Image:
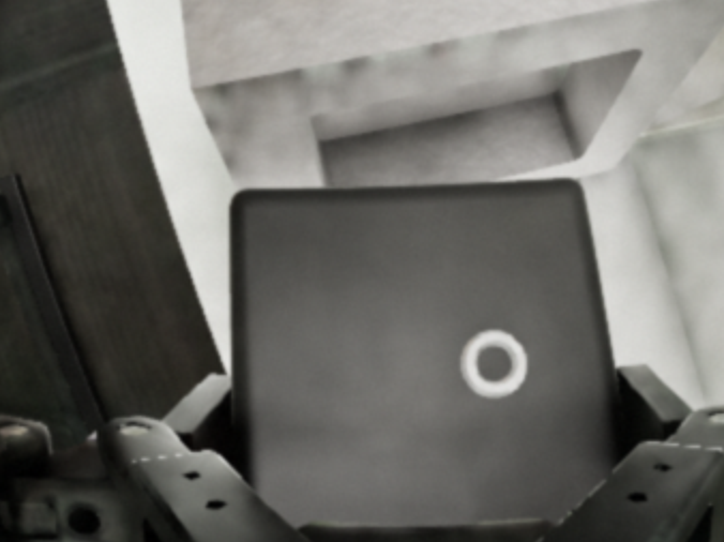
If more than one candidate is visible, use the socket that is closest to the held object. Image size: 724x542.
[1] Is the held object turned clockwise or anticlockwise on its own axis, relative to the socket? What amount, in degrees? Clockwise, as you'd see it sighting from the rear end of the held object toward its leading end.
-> clockwise, 8°
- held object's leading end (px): (394, 234)
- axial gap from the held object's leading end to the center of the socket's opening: 18 mm
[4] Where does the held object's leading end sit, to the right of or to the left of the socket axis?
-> left
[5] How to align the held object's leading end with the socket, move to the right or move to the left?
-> right
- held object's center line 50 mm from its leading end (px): (416, 442)
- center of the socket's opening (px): (469, 143)
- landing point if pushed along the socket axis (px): (378, 167)
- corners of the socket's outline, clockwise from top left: (304, 116), (658, 43), (579, 159), (321, 217)
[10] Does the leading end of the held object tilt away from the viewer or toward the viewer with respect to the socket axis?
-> away
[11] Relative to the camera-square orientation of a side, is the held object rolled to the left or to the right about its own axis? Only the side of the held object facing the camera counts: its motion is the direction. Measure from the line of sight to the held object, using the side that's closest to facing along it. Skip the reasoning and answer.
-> right
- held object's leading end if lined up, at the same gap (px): (488, 210)
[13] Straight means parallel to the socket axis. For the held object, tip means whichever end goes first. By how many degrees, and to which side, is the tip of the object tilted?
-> 7° to the right
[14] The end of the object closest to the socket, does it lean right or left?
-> It leans right.
